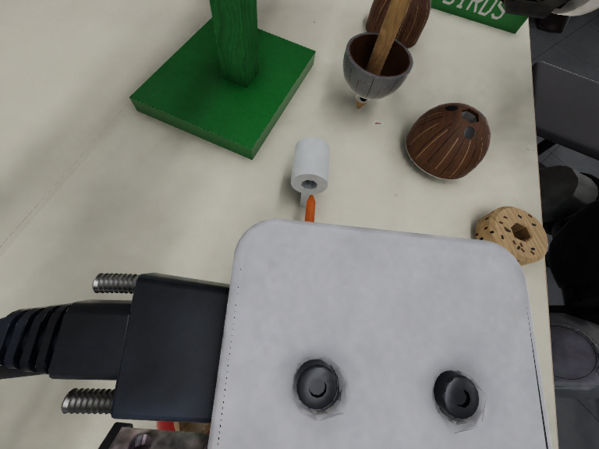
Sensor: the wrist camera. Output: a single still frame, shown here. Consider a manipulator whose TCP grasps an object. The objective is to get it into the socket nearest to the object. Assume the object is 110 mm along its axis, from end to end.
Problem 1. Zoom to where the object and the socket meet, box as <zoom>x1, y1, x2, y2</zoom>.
<zoom>260, 150, 360, 250</zoom>
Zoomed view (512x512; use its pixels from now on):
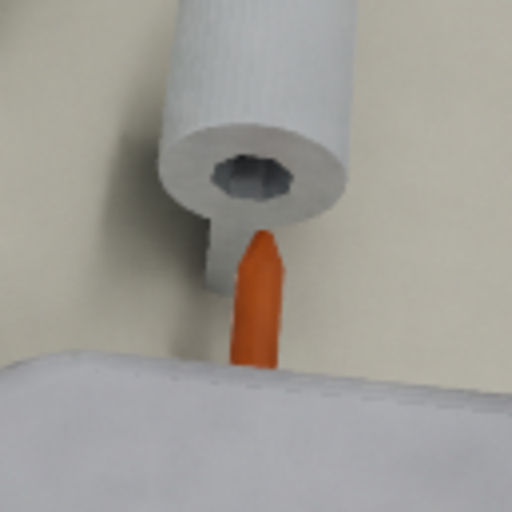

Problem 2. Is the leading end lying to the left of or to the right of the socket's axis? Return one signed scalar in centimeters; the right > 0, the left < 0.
0.2

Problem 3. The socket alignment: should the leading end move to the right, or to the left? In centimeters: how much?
0.2 cm left

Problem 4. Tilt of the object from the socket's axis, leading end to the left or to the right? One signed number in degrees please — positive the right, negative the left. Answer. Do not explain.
0

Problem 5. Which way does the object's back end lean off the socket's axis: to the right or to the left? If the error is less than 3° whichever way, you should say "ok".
ok

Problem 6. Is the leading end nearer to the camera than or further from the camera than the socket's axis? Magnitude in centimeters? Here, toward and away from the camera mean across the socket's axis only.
0.2 cm further

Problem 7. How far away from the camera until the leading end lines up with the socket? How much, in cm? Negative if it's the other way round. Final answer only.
-0.2

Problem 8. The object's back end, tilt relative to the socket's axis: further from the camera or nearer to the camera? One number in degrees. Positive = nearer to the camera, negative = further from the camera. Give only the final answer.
0
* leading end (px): (263, 234)
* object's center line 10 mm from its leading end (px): (258, 296)
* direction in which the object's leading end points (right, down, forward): [0.09, -0.91, 0.40]
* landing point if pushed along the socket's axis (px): (267, 186)
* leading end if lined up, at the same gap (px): (247, 226)
